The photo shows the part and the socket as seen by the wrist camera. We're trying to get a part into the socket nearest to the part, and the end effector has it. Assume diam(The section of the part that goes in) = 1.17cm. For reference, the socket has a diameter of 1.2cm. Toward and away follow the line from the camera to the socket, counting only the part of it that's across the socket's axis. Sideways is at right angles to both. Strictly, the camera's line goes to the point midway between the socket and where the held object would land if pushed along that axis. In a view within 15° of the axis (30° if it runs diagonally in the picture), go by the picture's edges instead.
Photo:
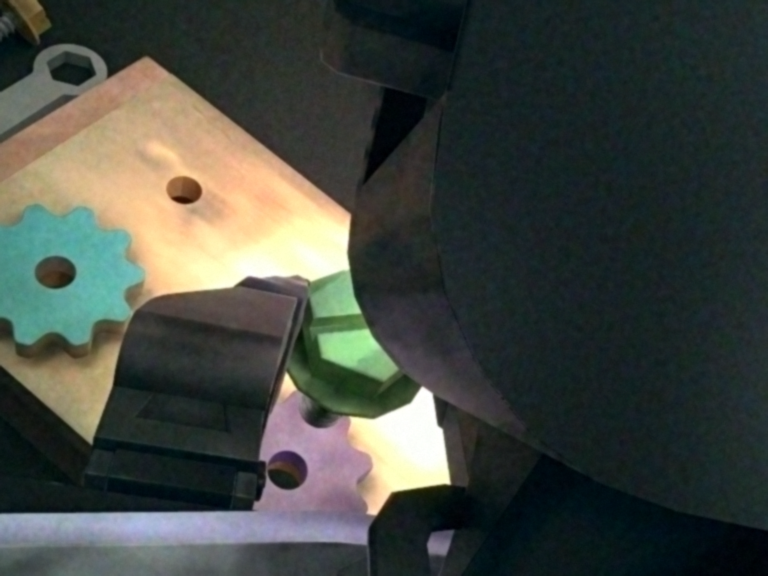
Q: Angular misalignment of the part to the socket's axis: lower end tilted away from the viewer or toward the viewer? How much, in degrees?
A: away, 6 deg
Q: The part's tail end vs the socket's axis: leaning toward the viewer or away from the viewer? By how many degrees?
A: toward, 6 deg
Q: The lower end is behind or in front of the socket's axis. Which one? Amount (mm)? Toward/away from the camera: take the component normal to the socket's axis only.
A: behind, 4.2 mm
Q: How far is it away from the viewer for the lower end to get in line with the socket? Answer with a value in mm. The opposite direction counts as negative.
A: -4.2
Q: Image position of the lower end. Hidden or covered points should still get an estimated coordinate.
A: (318, 408)
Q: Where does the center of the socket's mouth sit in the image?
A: (287, 469)
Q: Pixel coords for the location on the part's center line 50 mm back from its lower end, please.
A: (359, 334)
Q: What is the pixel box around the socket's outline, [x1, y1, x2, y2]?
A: [267, 450, 307, 489]
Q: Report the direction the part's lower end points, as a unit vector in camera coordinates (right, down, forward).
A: [-0.24, 0.44, 0.86]
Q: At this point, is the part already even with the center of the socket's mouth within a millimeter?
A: no
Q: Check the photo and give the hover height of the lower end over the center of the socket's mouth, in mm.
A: 34.8 mm
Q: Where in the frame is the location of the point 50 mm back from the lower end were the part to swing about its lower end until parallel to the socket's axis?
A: (366, 314)
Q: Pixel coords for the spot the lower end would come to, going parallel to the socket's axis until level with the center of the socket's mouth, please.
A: (292, 457)
